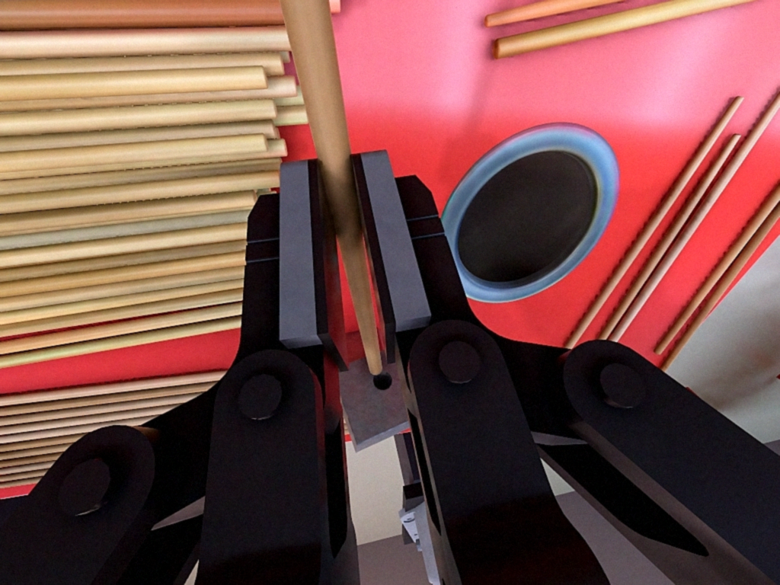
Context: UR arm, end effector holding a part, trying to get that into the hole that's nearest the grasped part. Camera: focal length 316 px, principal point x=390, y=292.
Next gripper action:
Tilt the part's rear end 8 degrees right, pivoting on its leading end. Move the part 4.9 mm right and 4.2 mm closer to the camera. Then push it straight in.

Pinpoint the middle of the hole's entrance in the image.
x=382, y=380

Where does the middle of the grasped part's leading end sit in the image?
x=375, y=369

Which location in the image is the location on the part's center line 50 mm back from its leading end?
x=367, y=326

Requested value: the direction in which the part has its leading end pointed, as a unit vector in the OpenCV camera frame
[0.03, 0.53, 0.85]

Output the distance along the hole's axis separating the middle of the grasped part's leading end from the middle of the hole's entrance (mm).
2.1 mm

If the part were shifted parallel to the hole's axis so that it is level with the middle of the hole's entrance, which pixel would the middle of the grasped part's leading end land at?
x=375, y=370
